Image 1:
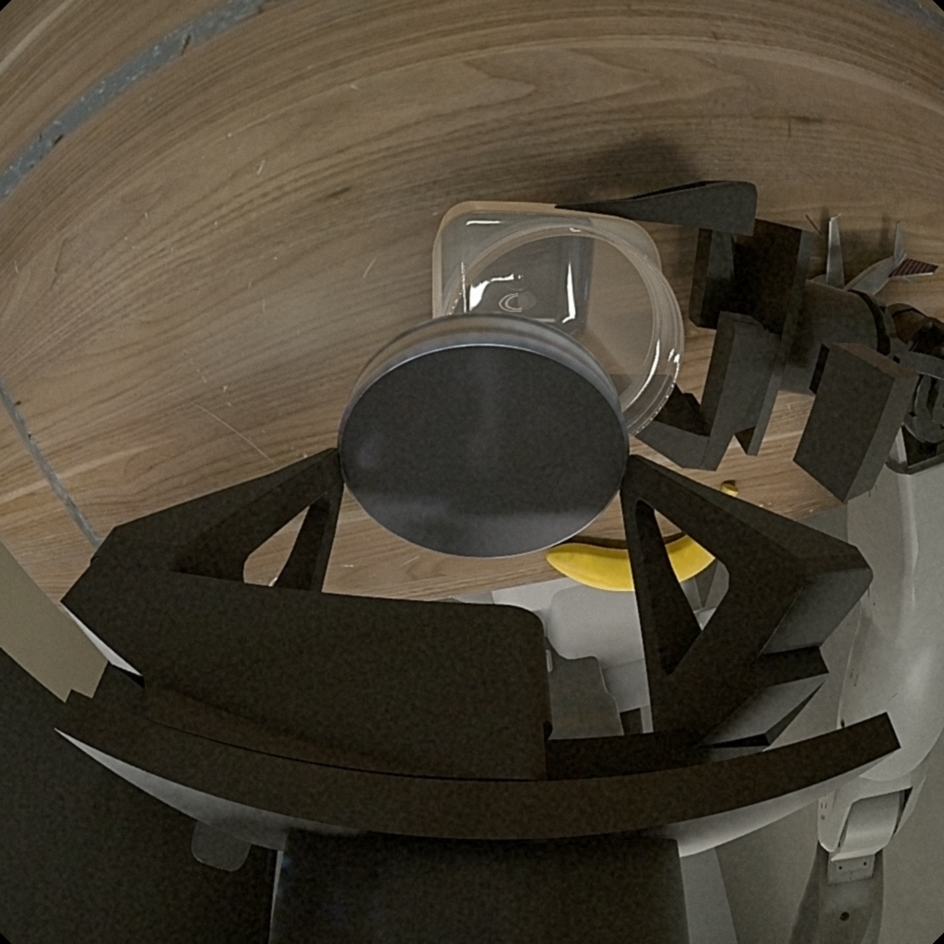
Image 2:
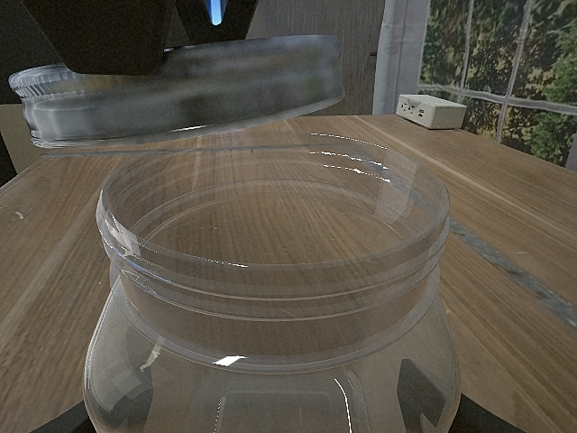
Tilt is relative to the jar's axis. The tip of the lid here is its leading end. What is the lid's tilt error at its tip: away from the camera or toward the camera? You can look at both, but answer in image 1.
The tip is off by 6.2° toward the camera.
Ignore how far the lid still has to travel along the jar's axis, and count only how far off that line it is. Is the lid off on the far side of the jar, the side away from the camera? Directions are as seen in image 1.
Yes
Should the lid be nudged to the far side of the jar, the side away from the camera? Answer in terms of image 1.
No
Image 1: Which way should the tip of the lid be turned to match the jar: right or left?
Left
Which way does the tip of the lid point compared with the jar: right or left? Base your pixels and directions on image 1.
Right
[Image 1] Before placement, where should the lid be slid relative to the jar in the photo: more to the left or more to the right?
It should be slid more to the right.
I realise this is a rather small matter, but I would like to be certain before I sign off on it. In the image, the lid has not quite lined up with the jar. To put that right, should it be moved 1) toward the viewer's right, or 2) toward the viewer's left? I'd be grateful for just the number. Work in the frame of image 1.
1
